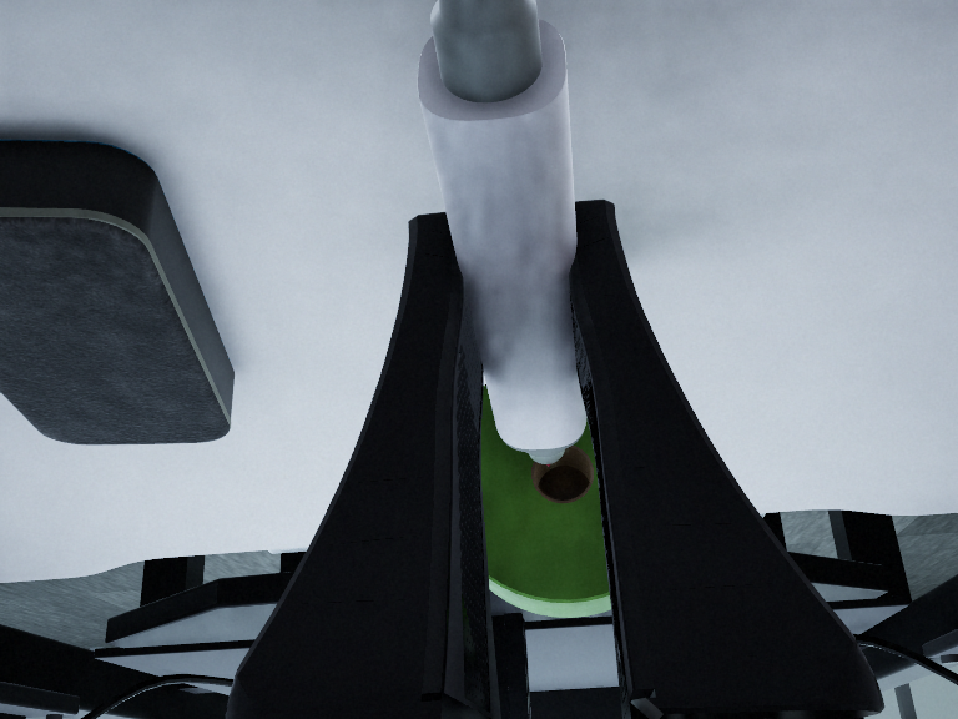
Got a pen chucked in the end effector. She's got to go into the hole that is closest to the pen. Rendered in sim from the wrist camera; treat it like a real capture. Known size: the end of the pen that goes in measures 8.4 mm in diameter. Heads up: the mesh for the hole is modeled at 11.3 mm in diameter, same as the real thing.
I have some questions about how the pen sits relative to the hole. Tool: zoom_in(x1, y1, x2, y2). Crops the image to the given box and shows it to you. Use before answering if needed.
zoom_in(460, 400, 610, 550)
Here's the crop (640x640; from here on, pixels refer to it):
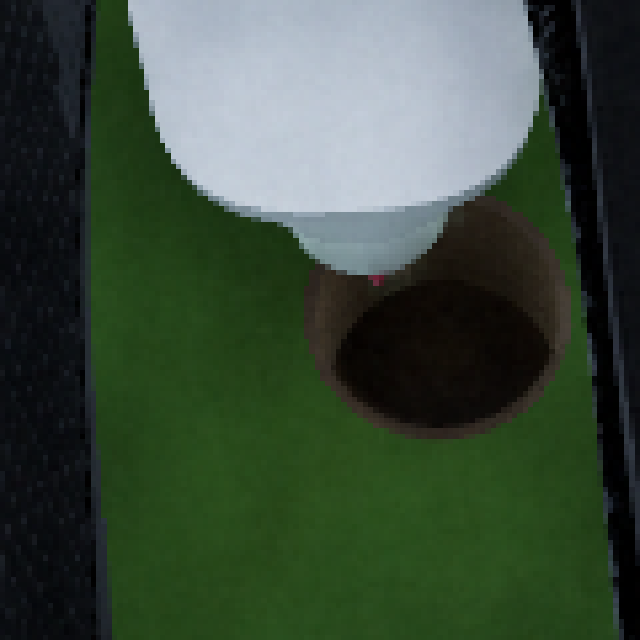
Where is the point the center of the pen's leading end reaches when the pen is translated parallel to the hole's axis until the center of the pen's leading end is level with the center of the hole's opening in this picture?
[380, 288]
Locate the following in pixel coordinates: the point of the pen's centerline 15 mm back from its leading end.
[357, 131]
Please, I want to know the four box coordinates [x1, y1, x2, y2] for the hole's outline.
[317, 198, 558, 427]
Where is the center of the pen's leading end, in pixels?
[379, 278]
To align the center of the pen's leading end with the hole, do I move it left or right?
Right
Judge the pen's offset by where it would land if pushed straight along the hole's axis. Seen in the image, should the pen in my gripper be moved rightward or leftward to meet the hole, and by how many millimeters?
Rightward, 2.5 mm
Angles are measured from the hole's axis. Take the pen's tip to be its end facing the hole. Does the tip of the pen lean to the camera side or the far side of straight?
It leans to the camera side, by 7°.
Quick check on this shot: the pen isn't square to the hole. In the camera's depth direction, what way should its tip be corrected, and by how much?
Away from the camera, 7°
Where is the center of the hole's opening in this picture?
[437, 311]
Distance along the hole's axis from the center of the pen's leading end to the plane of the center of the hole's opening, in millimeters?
1.5 mm
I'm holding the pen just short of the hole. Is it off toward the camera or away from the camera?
It's off away from the camera.
